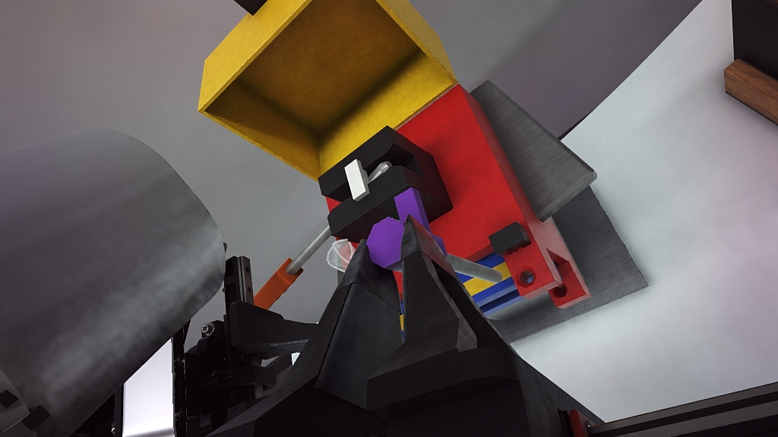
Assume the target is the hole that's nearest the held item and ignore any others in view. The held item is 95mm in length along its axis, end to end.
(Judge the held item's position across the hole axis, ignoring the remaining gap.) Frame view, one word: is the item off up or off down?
down
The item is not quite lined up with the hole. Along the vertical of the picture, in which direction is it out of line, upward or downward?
Downward
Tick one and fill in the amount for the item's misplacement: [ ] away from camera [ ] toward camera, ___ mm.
Toward camera, 2.1 mm
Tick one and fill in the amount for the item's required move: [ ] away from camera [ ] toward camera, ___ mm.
Away from camera, 2.1 mm
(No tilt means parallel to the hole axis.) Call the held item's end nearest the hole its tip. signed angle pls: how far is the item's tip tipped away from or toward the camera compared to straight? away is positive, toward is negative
+2°
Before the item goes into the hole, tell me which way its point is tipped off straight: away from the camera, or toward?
Away
